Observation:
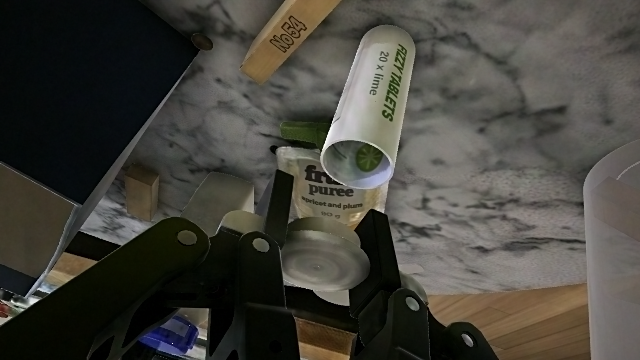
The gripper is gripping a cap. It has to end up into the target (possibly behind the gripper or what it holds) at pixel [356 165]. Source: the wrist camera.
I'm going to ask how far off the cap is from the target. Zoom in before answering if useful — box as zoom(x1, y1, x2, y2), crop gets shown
zoom(230, 80, 460, 310)
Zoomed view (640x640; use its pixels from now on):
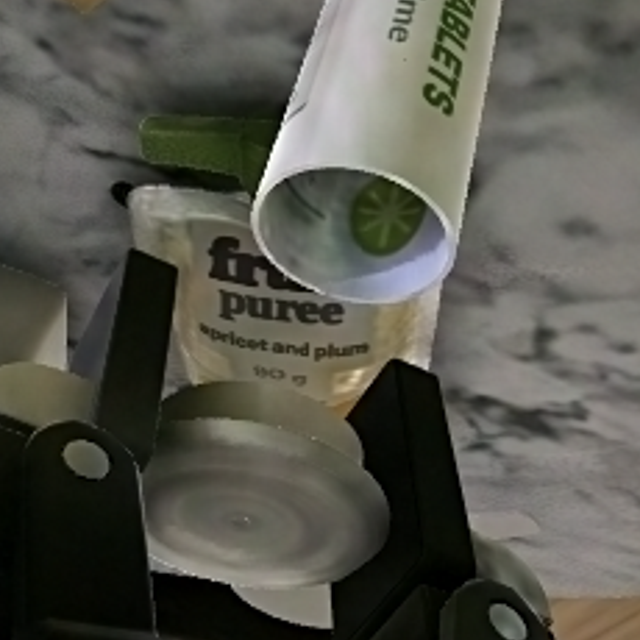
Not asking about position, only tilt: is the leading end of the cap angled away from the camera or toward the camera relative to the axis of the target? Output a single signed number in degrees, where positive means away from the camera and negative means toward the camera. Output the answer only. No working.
4
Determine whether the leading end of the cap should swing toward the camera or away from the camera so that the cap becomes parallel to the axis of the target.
Toward
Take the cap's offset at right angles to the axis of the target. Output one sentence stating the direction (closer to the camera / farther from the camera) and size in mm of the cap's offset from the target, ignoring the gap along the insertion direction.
The cap is 2.5 mm farther from the camera.
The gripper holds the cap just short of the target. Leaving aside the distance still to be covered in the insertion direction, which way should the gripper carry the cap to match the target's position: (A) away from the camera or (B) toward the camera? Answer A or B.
B
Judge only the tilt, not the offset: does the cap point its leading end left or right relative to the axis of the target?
Left
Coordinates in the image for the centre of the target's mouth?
[351, 237]
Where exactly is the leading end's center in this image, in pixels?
[254, 446]
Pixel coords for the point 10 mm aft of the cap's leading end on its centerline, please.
[242, 516]
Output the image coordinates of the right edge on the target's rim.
[446, 263]
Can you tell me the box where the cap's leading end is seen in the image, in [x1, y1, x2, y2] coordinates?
[148, 381, 363, 502]
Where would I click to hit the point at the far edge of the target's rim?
[334, 294]
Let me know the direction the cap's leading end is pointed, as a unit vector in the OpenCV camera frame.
[0.15, -0.74, 0.65]
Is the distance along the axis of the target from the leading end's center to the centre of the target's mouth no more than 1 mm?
No
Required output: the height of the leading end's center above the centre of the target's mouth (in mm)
35.5
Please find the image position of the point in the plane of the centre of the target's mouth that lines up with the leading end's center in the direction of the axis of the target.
[314, 238]
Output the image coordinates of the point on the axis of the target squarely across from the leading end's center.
[296, 448]
